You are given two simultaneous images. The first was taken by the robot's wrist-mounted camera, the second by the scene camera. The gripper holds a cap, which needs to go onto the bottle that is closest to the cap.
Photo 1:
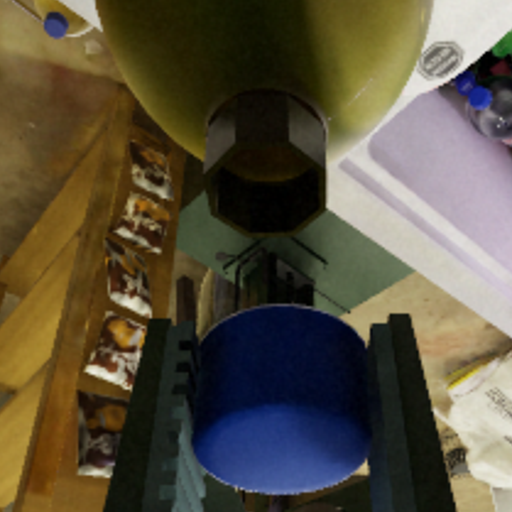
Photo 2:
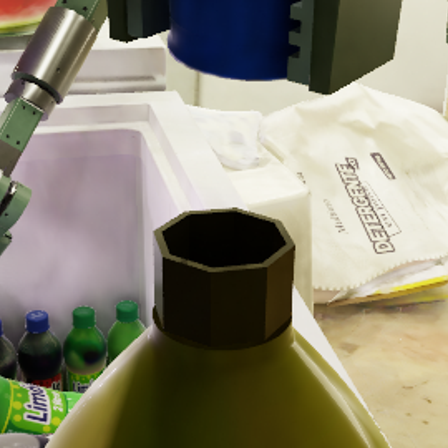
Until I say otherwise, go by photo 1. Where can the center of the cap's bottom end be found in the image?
(282, 366)
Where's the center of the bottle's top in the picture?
(266, 193)
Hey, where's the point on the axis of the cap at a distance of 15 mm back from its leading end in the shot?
(282, 436)
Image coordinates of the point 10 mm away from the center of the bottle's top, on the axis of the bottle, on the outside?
(266, 229)
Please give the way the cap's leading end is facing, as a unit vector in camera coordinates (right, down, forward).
[-0.04, -0.73, 0.68]
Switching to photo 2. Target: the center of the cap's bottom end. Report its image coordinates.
(259, 43)
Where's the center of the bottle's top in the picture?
(225, 238)
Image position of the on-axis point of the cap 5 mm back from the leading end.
(258, 15)
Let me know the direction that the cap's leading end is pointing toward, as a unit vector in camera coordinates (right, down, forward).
[-0.04, 0.82, 0.57]
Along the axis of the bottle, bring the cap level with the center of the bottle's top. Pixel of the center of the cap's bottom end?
(254, 208)
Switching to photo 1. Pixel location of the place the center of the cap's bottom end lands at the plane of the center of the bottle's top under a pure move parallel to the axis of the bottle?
(280, 242)
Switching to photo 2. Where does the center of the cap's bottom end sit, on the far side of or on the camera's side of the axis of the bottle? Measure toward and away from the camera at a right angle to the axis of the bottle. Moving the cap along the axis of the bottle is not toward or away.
Far side
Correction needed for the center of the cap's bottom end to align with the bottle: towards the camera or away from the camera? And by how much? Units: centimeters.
Towards, 1.3 cm
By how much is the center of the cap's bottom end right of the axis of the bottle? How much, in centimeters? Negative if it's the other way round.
0.5
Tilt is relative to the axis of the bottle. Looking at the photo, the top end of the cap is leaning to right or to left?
left
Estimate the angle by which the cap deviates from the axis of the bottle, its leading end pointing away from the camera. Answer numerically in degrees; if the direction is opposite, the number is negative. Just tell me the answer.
6
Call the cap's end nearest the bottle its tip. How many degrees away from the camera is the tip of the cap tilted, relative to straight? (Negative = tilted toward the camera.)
6°
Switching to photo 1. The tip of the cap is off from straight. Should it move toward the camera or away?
toward
